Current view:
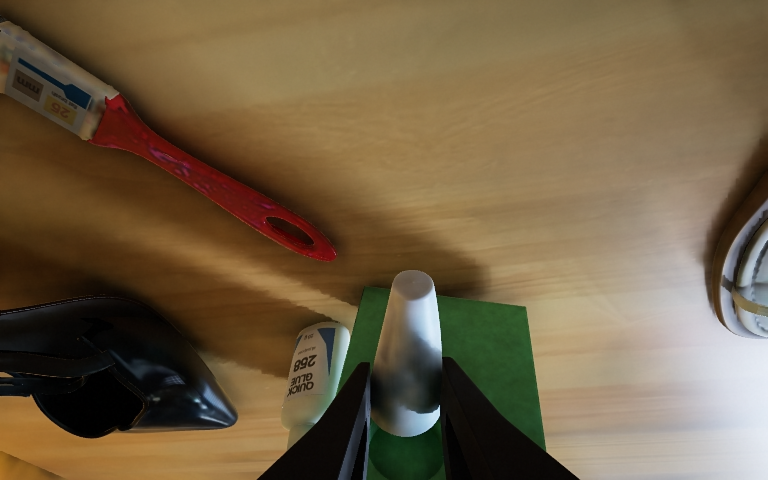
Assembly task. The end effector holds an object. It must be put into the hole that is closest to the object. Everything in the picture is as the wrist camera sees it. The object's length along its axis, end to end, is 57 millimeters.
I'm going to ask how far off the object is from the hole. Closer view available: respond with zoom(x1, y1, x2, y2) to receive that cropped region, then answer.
zoom(280, 190, 570, 480)
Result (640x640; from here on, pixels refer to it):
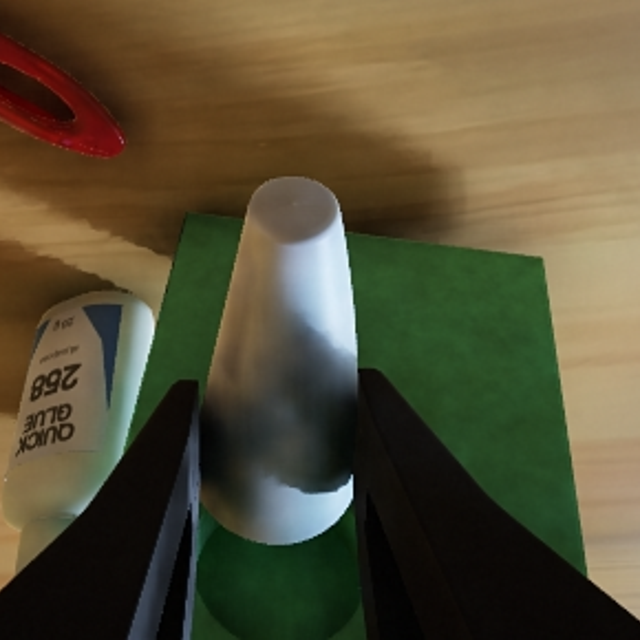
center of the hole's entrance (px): (279, 555)
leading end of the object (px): (273, 465)
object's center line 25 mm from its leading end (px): (280, 374)
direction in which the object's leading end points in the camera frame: [0.00, 0.73, 0.68]
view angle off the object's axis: 25°
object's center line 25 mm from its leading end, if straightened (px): (281, 373)
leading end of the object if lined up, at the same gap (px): (289, 474)
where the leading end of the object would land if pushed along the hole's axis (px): (266, 546)
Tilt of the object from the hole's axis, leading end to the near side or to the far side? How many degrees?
0°
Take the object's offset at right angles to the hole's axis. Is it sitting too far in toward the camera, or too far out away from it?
Too far out away from it
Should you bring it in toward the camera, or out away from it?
In toward the camera
